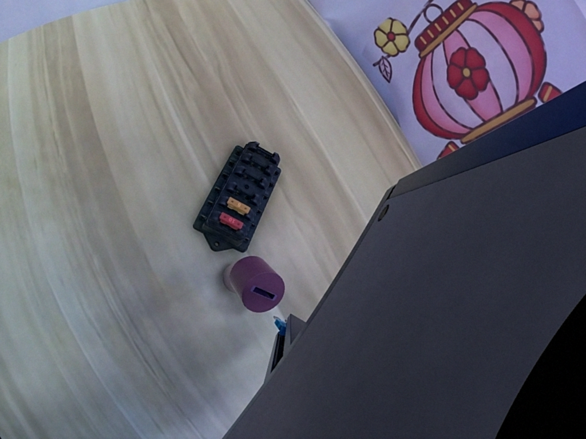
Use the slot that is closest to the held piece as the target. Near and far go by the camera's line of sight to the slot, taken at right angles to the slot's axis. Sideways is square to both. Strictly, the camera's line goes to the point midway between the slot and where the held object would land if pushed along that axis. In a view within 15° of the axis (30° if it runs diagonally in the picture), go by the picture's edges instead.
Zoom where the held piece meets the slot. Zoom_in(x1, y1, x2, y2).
zoom_in(210, 250, 310, 350)
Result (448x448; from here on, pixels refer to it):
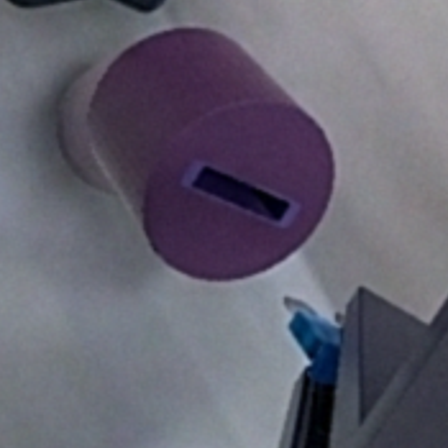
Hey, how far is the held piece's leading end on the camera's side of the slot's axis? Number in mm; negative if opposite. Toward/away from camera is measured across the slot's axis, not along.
-2
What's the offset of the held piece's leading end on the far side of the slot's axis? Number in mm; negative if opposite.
2
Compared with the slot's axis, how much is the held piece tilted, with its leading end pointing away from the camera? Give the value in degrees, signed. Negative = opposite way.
3
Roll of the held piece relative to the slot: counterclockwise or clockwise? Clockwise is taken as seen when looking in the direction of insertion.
counterclockwise
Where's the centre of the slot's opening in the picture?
(242, 195)
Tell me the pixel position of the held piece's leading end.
(319, 308)
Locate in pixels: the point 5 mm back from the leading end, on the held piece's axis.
(333, 326)
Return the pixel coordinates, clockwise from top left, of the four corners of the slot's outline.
(204, 165), (291, 203), (278, 222), (191, 186)
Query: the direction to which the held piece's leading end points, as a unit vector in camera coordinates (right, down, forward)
[-0.43, -0.24, 0.87]
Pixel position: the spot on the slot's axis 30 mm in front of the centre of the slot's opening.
(324, 294)
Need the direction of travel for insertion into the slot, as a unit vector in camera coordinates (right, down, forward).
[-0.46, -0.28, 0.84]
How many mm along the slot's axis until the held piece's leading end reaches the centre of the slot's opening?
30 mm
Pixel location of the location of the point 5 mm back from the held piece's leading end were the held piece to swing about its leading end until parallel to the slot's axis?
(334, 327)
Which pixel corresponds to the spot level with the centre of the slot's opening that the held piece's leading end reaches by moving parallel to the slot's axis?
(238, 208)
